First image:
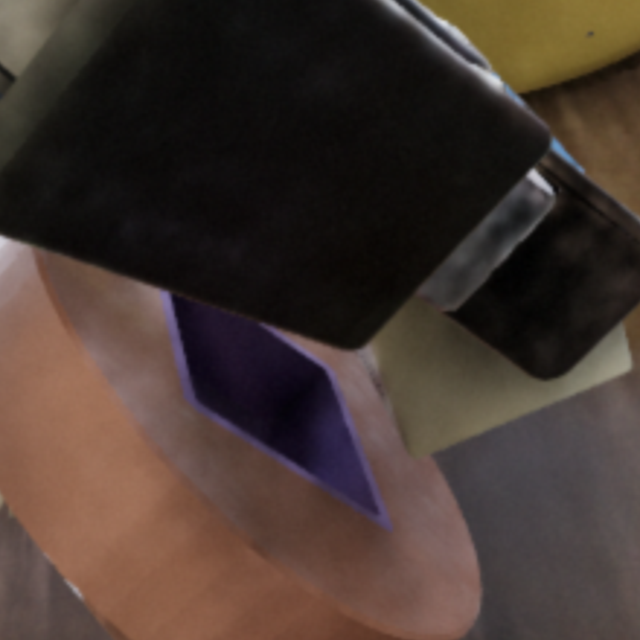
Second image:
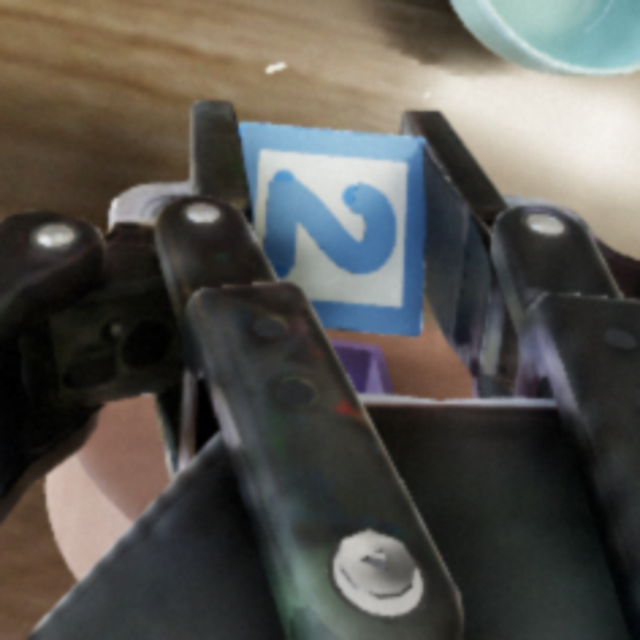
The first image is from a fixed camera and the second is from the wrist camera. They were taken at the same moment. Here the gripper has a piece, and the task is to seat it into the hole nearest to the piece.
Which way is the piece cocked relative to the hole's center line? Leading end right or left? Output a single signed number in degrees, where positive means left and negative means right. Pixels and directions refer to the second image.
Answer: -8
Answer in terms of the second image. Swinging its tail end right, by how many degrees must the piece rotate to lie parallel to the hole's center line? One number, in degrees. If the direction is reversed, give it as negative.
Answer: 8
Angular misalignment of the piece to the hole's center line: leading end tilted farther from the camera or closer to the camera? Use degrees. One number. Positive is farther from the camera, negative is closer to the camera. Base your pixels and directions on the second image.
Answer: -27
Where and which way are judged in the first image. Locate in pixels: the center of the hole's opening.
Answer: [268, 383]
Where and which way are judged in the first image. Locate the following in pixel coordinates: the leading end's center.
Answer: [346, 309]
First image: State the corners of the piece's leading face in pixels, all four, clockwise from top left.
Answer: [281, 157], [345, 278], [413, 467], [346, 334]
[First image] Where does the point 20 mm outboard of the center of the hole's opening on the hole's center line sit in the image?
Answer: [375, 282]
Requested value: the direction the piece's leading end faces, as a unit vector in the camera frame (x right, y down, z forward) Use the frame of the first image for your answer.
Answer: [-0.92, 0.38, 0.04]
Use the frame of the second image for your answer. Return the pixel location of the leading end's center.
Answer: [308, 320]
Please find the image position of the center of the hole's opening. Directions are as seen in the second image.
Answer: [295, 396]
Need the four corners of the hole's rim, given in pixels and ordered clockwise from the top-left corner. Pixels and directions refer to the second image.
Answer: [202, 326], [372, 350], [407, 481], [201, 453]
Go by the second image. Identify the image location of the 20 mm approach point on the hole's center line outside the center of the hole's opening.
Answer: [316, 292]
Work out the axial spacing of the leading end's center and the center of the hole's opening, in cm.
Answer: 1.5 cm
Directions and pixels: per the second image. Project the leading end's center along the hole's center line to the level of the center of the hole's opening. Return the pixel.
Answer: [293, 395]
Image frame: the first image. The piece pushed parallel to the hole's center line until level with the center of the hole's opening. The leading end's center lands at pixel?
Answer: [268, 382]
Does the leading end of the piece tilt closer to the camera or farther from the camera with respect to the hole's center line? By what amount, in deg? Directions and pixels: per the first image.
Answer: closer, 19°
